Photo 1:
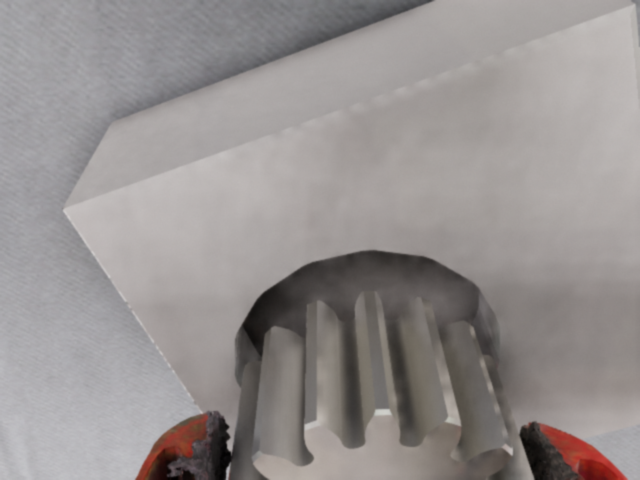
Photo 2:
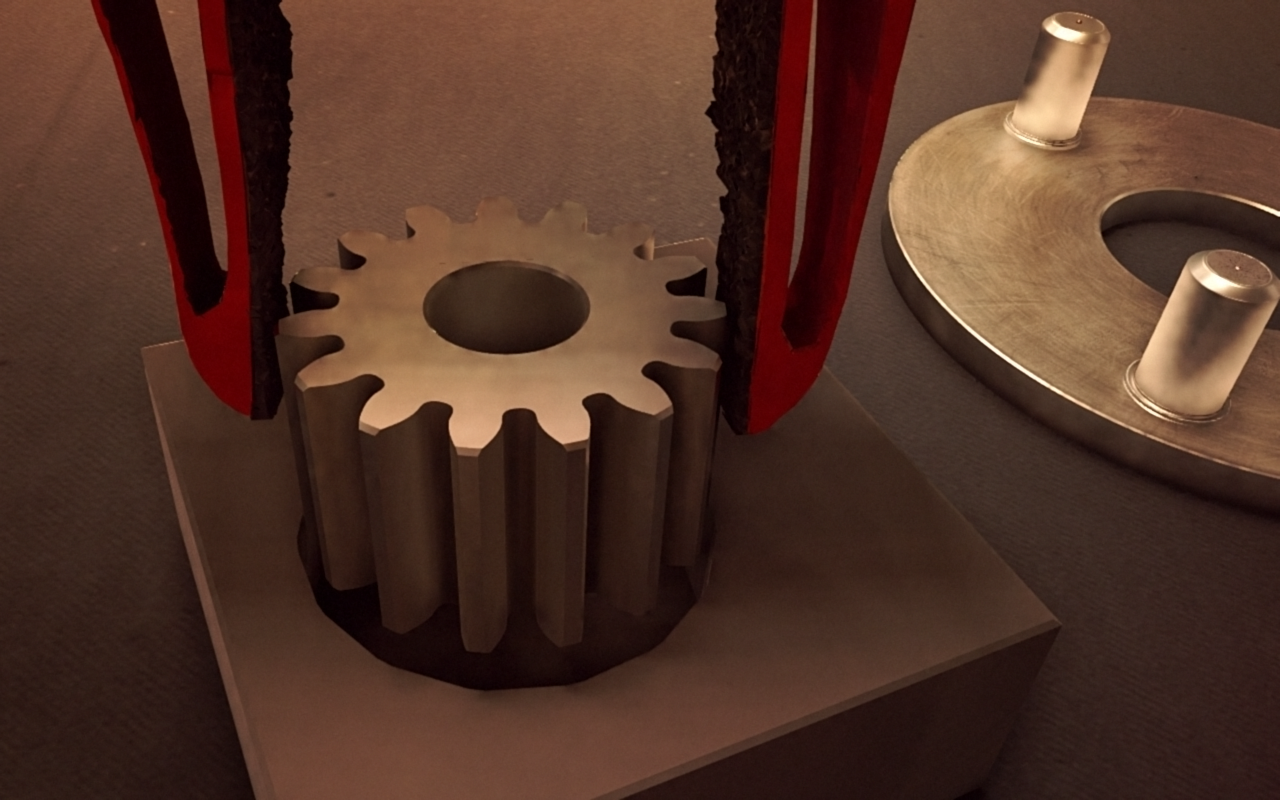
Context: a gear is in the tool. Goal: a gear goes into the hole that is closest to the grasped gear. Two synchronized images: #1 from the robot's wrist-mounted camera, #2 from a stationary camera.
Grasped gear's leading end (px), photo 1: (368, 392)
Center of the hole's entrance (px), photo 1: (367, 361)
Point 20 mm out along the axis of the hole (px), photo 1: (380, 456)
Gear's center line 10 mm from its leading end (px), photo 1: (372, 438)
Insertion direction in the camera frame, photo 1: [-0.04, -0.55, 0.84]
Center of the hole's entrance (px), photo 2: (511, 518)
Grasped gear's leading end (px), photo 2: (510, 500)
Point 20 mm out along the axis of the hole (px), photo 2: (515, 380)
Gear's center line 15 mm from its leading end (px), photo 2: (508, 390)
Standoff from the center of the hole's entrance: 5.2 mm
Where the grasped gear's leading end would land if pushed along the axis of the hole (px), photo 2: (509, 533)
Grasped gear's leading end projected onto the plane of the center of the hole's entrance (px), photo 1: (365, 370)

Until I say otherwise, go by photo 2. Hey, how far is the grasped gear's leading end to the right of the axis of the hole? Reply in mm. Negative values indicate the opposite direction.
-0.1

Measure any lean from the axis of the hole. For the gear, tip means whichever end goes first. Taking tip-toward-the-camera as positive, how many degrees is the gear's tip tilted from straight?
2 degrees

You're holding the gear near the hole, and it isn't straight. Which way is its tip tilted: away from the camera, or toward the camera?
toward

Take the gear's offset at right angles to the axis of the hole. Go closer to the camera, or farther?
Farther.

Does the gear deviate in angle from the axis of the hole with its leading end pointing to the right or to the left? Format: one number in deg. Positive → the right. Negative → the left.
2

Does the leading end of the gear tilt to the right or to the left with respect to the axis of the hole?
Right

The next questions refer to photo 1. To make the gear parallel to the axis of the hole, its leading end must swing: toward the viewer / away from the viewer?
Toward

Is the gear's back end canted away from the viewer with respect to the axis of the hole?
No
